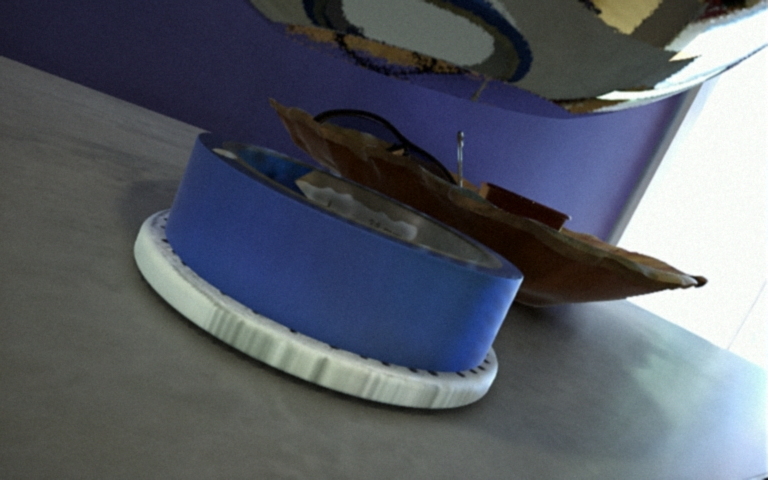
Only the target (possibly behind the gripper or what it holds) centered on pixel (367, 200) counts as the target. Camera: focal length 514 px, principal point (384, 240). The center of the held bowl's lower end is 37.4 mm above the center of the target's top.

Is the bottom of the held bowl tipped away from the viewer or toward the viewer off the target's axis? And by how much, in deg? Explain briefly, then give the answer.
If it were straight, the held bowl would be seen about 99° from end-on
It's seen about 95° from end-on
Its top leans 99 - 95 = 4° toward the viewer, so its bottom points away from the viewer
Final answer: 4° away
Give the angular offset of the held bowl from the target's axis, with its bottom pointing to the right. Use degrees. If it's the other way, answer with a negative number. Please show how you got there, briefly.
Bottom at (421, 75)
10 mm back along its center line: (432, 38)
If it were straight, that would be at (436, 40)
The difference has a component of 4.5 px to the left
At about 3.66 px/mm, that's 4.5 / 3.66 = 1.2 mm
Its top leans asin(1.2 / 10) = 7° that way, so its bottom points to the right
Final answer: 7
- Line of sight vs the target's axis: 84°
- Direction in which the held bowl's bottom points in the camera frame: [-0.28, 0.93, 0.23]
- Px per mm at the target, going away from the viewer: 0.4
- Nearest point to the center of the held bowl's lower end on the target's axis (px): (422, 72)
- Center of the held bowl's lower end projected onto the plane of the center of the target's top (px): (368, 199)
